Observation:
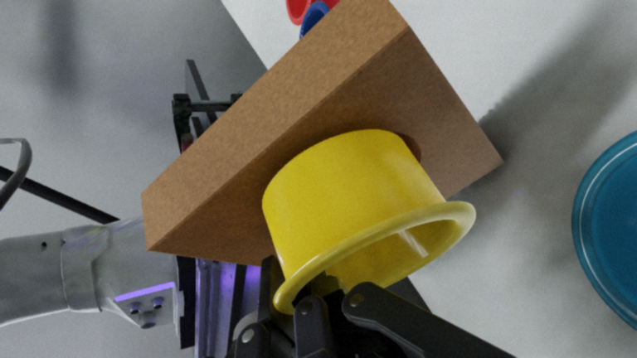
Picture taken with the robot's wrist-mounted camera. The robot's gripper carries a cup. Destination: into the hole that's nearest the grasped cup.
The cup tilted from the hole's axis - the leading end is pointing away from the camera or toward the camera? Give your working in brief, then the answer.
Leading end at (333, 178)
30 mm back along its center line: (362, 235)
If it were straight, that would be at (359, 234)
The difference has a component of 1.9 px away from the camera
At about 0.92 px/mm, that's 1.9 / 0.92 = 2.1 mm
Its tail end leans asin(2.1 / 30) = 4° that way, so its leading end points toward the camera
Final answer: Toward
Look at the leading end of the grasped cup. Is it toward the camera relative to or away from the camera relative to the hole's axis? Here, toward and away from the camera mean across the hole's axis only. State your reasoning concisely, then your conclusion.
Leading end at (333, 178), hole at (351, 185)
Gap along the axis ≈ 4.0 mm
Pushed straight in, it lands at (330, 172)
Its miss has a component of 20.9 px toward the camera
Scale that way ≈ 1.06 px/mm
Offset = 20.9 / 1.06 = 19.7 mm
Final answer: Toward
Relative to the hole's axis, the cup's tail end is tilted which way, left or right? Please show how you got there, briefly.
Leading end at (333, 178)
30 mm back along its center line: (362, 235)
If it were straight, that would be at (359, 234)
The difference has a component of 2.3 px right
At about 2.39 px/mm, that's 2.3 / 2.39 = 1.0 mm
Its tail end leans asin(1.0 / 30) = 2° that way, so its leading end points left
Final answer: Right
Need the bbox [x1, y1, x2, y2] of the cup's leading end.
[262, 127, 401, 219]
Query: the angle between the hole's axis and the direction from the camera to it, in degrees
61°
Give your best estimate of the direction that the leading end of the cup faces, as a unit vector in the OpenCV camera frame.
[-0.38, -0.79, 0.48]
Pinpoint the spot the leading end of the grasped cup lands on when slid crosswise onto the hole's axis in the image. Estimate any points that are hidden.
(354, 192)
